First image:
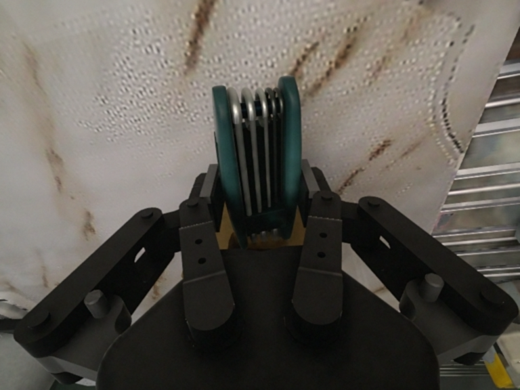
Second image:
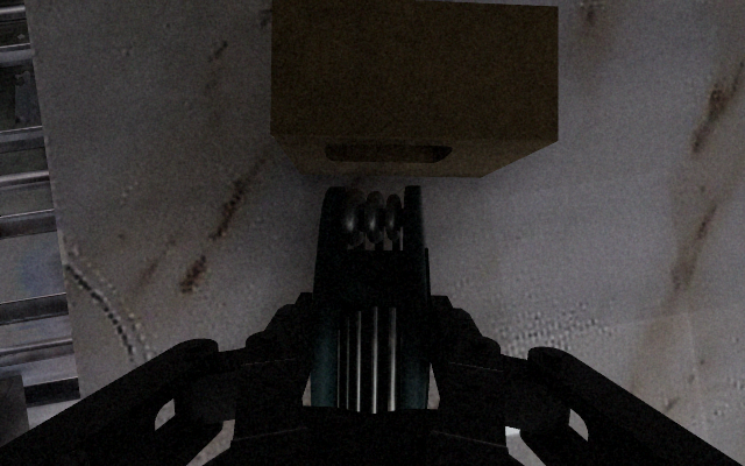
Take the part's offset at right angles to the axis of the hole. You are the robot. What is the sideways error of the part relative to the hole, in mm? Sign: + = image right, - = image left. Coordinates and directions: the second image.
-4.3 mm

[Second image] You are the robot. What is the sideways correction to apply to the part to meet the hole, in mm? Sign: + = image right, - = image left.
+4.3 mm
